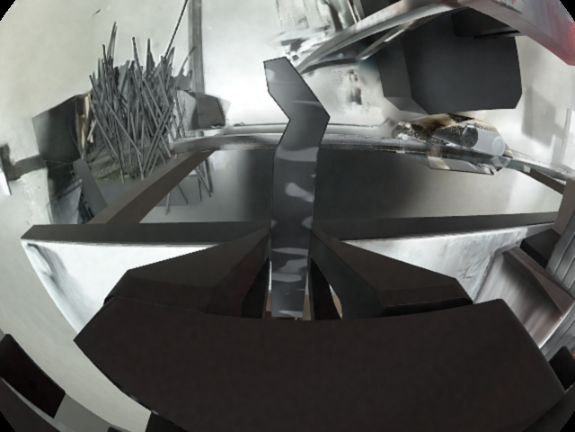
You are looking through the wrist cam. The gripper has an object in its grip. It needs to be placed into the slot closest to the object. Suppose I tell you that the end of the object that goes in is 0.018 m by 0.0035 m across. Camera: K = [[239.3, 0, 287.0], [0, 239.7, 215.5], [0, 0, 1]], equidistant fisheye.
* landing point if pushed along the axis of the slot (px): (286, 316)
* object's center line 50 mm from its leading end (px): (290, 244)
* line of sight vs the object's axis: 39°
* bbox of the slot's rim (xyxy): [261, 310, 297, 320]

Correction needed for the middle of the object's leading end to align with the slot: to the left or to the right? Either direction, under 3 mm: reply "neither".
left

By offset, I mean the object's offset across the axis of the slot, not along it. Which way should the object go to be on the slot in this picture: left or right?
left
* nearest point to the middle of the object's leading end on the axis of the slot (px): (279, 314)
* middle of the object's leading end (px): (286, 315)

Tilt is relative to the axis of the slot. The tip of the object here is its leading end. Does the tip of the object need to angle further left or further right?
Further left

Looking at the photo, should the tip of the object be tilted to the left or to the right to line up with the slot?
To the left.
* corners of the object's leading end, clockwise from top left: (271, 312), (302, 313), (302, 318), (271, 317)
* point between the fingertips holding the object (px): (289, 241)

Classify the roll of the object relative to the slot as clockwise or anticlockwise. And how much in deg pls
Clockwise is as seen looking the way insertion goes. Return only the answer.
clockwise, 3°
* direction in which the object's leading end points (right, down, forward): [-0.03, 0.89, 0.45]
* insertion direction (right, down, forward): [-0.11, 0.89, 0.45]
